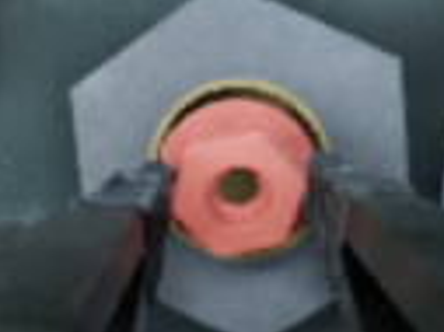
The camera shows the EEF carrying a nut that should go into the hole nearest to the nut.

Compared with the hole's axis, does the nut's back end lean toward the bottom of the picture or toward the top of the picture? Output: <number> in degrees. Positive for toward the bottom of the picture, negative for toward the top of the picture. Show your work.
Leading end at [237, 176]
10 mm back along its center line: [238, 192]
If it were straight, that would be at [232, 186]
The difference has a component of 6.5 px toward the bottom of the picture
At about 4.83 px/mm, that's 6.5 / 4.83 = 1.3 mm
Its back end leans asin(1.3 / 10) = 7° that way, so its leading end points toward the top of the picture
=> 7
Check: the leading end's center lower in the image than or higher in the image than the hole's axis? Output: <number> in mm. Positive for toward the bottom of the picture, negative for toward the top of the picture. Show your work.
Leading end at [237, 176], hole at [239, 171]
Gap along the axis ≈ 5.8 mm
Pushed straight in, it lands at [240, 171]
Its miss has a component of 0.8 px toward the top of the picture
Scale that way ≈ 4.39 px/mm
Offset = 0.8 / 4.39 = 0.2 mm
=> -0.2
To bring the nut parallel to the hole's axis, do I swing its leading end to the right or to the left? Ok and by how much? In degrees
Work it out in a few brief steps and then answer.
Leading end at [237, 176]
10 mm back along its center line: [238, 192]
If it were straight, that would be at [232, 186]
The difference has a component of 6.7 px to the right
At about 4.95 px/mm, that's 6.7 / 4.95 = 1.4 mm
Its back end leans asin(1.4 / 10) = 8° that way, so its leading end points to the left
=> right, 8°
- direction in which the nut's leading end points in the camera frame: [0.01, -0.16, 0.99]
